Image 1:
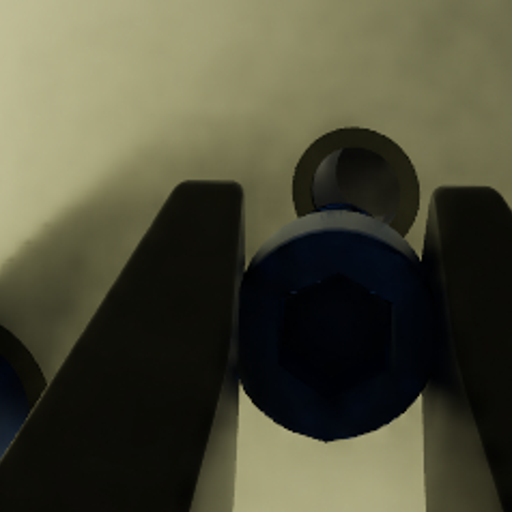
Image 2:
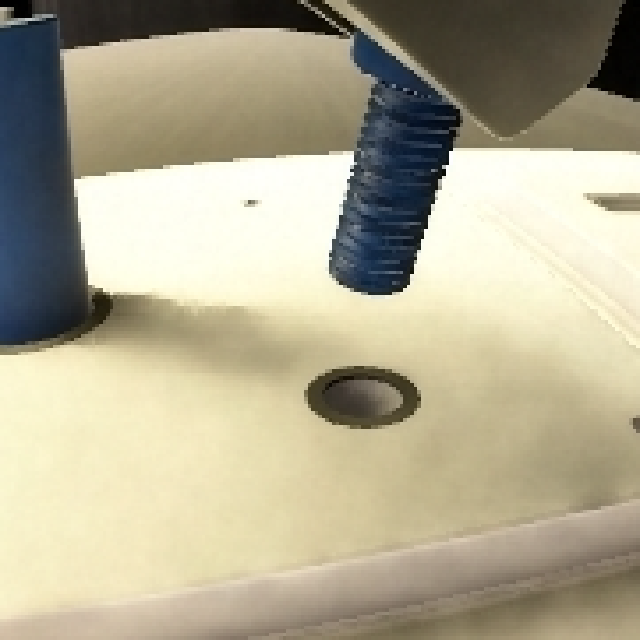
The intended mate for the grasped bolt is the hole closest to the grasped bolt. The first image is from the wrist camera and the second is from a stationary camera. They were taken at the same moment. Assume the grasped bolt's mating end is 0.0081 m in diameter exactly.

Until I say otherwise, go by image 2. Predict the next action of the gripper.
Swing the grasped bolt's rear end 12° left and 8° farther from the camera, pivoting on its leading end. Shift the grasped bolt 2.8 mm farther from the camera. Then push it straight in.
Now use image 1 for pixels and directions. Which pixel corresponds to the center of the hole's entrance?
(355, 192)
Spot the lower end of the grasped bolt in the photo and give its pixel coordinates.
(338, 250)
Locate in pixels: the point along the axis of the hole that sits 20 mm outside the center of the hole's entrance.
(297, 241)
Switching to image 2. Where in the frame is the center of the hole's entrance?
(362, 395)
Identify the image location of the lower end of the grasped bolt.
(368, 272)
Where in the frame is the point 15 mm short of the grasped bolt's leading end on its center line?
(408, 131)
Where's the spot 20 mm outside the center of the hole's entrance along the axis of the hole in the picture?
(369, 221)
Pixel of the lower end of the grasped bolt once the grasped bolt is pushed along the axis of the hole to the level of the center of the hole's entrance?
(363, 409)
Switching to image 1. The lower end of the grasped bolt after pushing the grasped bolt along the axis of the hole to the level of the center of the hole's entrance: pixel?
(378, 210)
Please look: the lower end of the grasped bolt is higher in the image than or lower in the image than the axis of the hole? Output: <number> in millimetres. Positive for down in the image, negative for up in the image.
1.7
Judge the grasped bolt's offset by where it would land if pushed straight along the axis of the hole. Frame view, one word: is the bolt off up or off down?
down
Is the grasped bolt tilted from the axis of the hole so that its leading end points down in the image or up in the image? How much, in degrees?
Down, 4°
